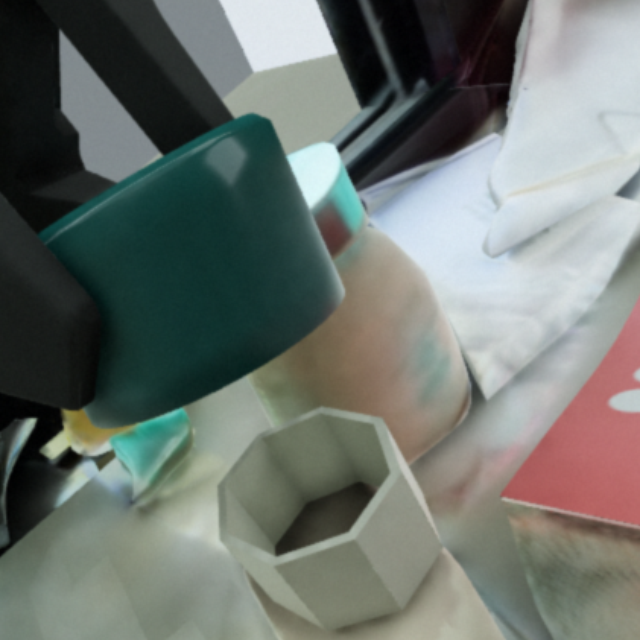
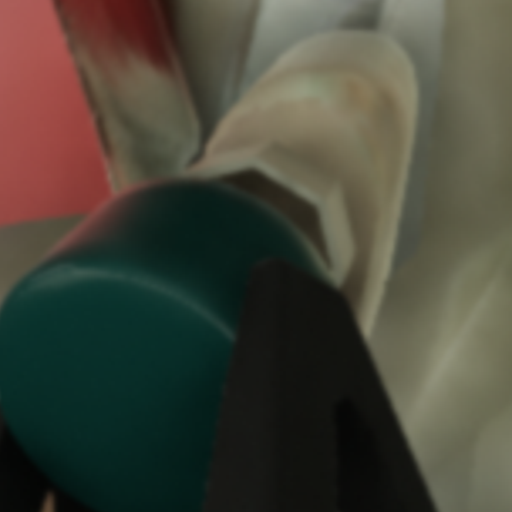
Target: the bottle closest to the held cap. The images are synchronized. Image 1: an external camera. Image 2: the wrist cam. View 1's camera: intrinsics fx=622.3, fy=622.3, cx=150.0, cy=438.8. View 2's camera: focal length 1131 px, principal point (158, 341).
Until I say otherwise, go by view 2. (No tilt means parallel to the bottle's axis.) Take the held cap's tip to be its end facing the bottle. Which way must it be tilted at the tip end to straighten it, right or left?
left
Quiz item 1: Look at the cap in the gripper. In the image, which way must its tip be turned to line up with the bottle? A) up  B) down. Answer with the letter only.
B
